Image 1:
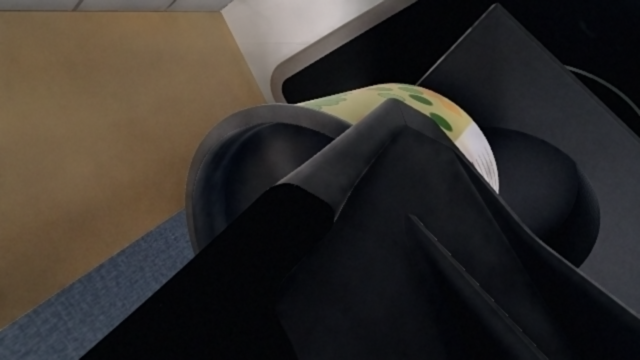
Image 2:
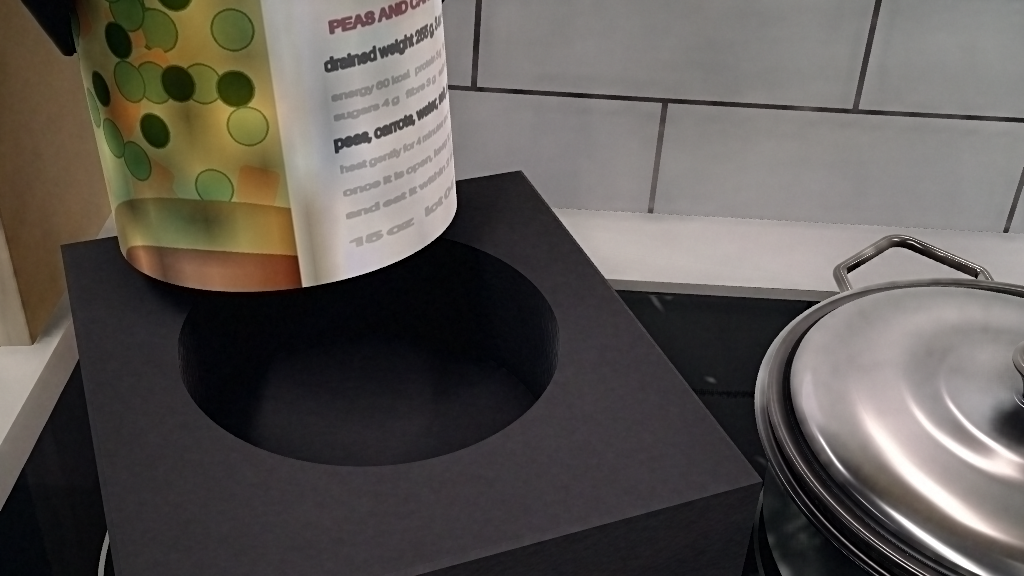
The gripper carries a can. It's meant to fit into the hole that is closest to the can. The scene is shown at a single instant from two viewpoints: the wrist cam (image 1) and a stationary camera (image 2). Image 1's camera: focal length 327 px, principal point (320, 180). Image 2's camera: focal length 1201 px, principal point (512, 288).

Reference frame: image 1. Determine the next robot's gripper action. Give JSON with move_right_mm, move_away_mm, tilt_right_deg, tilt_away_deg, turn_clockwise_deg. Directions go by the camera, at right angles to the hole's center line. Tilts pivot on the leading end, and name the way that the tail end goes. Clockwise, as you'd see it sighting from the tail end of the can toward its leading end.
{"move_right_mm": 28.7, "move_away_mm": 12.2, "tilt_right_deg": 9, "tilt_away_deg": 4, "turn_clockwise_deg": 0}
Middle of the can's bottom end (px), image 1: (390, 181)
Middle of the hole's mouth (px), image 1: (474, 222)
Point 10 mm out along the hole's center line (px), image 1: (474, 238)
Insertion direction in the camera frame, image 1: [0.39, -0.42, 0.82]
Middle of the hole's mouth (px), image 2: (371, 333)
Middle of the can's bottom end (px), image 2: (291, 215)
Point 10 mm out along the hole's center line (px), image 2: (370, 287)
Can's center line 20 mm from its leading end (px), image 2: (276, 115)
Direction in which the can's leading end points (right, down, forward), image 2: [0.05, 0.88, 0.46]
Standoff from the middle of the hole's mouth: 7.7 mm
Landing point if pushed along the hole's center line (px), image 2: (293, 248)
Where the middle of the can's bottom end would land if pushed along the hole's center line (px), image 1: (395, 172)
